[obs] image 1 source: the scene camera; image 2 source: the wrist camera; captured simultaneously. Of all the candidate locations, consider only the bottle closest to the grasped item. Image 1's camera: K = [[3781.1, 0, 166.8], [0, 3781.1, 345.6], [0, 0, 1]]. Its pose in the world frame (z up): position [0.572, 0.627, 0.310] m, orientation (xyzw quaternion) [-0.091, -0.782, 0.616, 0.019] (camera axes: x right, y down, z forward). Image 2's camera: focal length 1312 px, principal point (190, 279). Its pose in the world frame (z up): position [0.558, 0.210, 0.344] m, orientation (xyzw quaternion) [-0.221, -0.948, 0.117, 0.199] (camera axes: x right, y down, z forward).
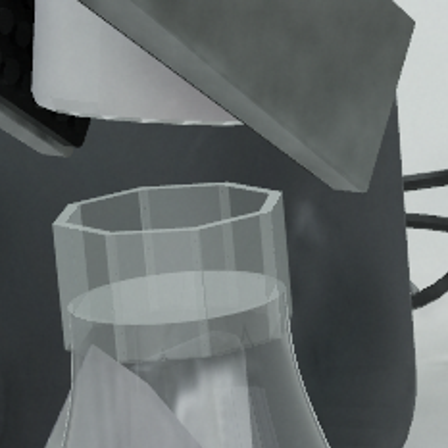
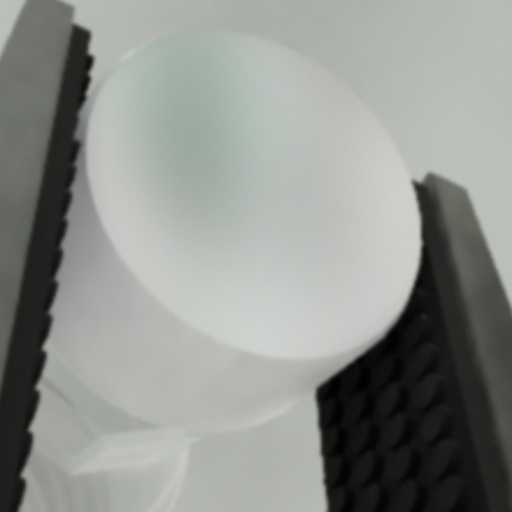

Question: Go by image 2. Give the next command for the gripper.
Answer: Tilt the grasped item's tail end 5° to the left and 8° toward the bottom of the picture, pivoting on its leading end. Shift the grasped item 1.1 mm to the left and 1.3 mm toward the bottom of the picture. Then push it straight on.
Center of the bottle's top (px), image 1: (166, 207)
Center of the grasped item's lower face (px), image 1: (171, 113)
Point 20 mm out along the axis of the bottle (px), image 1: (152, 40)
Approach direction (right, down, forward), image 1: [0.08, 0.97, 0.24]
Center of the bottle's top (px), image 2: (133, 320)
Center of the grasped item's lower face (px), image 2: (177, 277)
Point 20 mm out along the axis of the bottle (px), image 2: (196, 258)
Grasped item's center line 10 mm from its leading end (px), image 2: (220, 230)
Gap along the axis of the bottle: 11.0 mm
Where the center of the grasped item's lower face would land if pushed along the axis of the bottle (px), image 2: (143, 309)
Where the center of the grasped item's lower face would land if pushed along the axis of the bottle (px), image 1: (179, 204)

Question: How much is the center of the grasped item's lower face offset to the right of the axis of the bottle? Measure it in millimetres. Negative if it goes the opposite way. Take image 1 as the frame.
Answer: 1.5

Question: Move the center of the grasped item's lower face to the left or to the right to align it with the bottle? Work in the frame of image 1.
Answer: Left
